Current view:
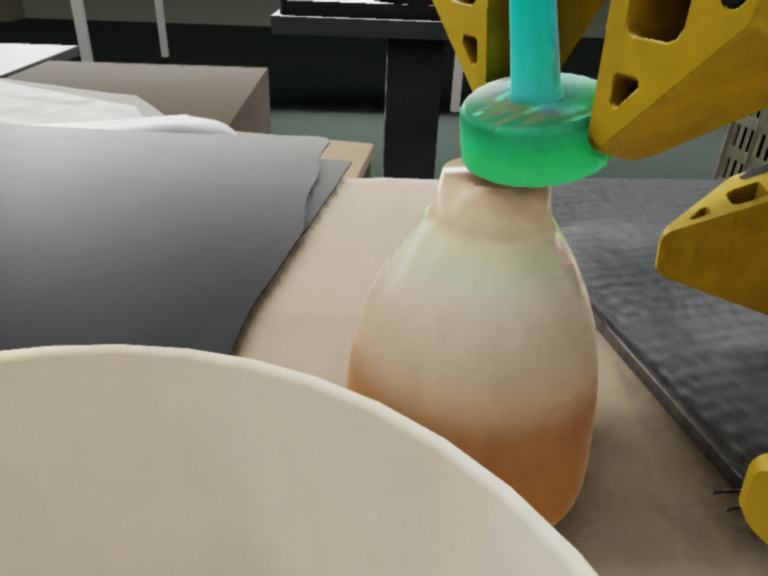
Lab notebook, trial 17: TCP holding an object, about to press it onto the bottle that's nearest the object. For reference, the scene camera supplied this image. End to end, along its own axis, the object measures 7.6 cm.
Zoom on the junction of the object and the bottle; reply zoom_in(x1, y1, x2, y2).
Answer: zoom_in(380, 0, 730, 350)
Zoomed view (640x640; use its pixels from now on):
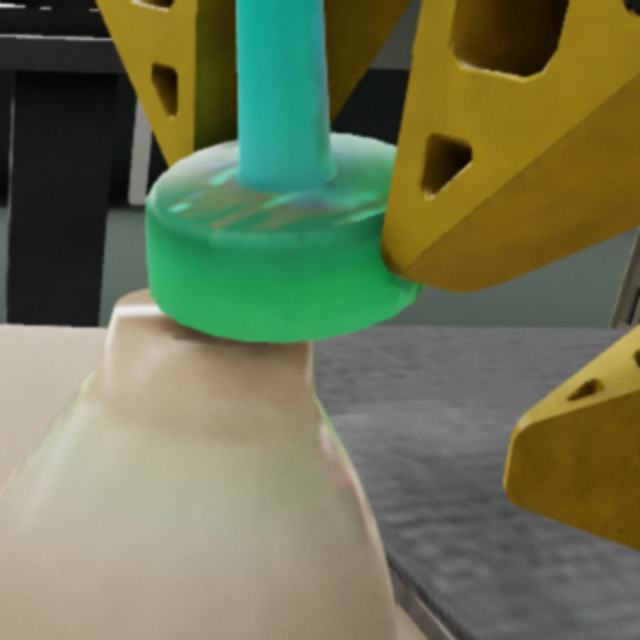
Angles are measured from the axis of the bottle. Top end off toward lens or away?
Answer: toward
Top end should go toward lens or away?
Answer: away
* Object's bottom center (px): [284, 280]
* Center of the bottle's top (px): [211, 314]
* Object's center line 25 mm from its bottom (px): [286, 62]
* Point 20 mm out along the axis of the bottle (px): [233, 146]
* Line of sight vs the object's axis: 64°
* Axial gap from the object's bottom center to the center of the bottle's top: 5.5 mm
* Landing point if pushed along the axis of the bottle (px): [277, 325]
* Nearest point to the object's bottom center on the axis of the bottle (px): [217, 270]
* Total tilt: 13°
